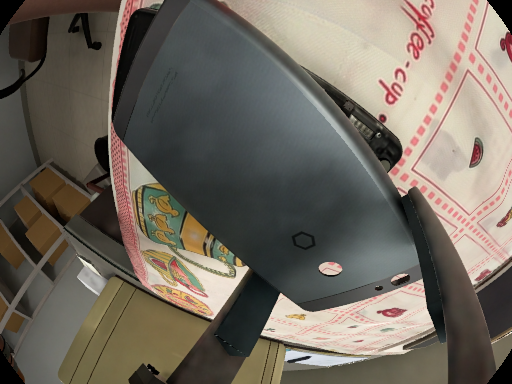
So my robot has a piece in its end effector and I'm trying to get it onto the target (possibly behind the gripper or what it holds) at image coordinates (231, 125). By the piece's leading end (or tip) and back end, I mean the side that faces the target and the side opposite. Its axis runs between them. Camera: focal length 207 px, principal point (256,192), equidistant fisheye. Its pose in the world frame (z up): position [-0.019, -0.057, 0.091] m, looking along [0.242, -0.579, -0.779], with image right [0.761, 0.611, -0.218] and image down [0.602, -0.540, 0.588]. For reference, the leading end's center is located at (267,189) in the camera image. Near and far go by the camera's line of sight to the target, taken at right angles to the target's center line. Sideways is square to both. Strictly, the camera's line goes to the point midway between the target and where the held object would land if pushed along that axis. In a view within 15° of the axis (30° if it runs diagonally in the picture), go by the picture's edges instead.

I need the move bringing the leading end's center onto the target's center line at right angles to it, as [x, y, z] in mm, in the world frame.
[-26.1, -0.6, 0.0]
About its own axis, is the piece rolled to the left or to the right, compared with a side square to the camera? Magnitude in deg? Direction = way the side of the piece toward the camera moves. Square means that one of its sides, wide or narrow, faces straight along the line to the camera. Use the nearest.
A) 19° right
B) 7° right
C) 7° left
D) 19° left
A
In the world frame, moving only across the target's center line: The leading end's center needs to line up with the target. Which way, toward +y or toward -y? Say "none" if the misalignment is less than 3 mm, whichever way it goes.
none
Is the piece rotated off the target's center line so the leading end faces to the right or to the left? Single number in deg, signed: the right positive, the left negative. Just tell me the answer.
8
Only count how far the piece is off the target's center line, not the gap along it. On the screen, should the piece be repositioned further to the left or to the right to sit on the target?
It should be repositioned further to the left.
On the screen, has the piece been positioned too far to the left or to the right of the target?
It has been positioned too far to the right.
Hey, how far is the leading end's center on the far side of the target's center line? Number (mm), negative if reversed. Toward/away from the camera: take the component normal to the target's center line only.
4.5
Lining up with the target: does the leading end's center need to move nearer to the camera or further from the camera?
nearer
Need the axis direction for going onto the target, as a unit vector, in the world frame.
[0.00, 0.00, -1.00]
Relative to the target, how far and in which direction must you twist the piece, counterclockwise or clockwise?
Twist it 14° counterclockwise.
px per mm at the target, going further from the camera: 2.0
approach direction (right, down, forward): [0.22, -0.59, 0.78]
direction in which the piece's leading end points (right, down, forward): [0.34, -0.52, 0.78]
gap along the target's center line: 22.6 mm
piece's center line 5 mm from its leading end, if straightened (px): (265,197)
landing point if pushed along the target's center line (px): (276,161)
